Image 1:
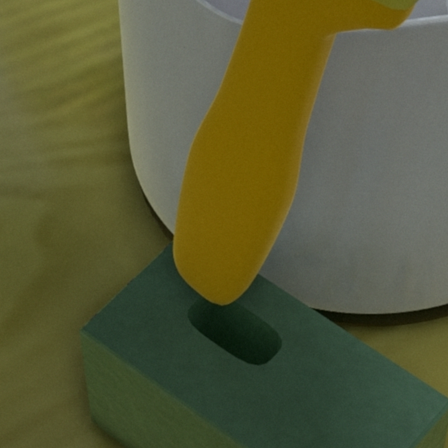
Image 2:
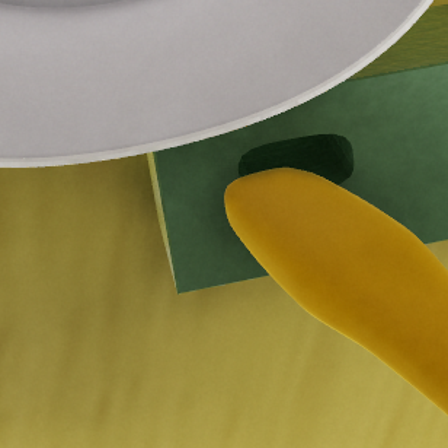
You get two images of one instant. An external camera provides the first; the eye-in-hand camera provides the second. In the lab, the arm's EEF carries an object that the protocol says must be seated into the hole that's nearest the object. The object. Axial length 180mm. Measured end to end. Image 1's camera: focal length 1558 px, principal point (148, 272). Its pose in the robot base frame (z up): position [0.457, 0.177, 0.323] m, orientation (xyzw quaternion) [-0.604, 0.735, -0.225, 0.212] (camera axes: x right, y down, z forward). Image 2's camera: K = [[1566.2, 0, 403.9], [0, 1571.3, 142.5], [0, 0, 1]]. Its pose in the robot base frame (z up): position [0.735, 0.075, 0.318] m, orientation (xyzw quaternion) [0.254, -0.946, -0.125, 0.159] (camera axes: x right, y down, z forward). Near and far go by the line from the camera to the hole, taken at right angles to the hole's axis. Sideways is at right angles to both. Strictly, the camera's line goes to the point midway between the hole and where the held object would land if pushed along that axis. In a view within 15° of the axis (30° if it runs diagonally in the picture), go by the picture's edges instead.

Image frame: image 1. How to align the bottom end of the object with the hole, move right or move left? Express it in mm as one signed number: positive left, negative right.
-6
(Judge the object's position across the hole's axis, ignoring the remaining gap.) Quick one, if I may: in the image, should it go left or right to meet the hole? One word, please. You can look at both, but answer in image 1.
right
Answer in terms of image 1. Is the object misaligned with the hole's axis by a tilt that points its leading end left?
yes
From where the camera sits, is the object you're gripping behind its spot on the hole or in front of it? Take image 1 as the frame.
Behind
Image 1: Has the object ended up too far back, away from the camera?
Yes
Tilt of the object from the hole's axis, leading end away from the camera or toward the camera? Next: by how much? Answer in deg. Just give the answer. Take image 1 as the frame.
away, 7.4 deg
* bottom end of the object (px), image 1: (204, 286)
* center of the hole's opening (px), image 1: (234, 328)
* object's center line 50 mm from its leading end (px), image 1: (245, 163)
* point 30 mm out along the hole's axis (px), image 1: (235, 246)
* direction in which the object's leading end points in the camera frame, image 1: [-0.12, 0.47, 0.87]
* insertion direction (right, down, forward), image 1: [0.04, 0.59, 0.81]
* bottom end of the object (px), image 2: (255, 185)
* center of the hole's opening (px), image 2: (296, 166)
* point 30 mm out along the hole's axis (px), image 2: (326, 223)
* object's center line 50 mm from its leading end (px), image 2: (366, 276)
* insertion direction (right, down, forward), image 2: [-0.24, -0.32, 0.92]
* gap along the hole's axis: 7 mm
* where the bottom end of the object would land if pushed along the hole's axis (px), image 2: (250, 171)
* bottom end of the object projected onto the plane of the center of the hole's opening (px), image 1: (204, 305)
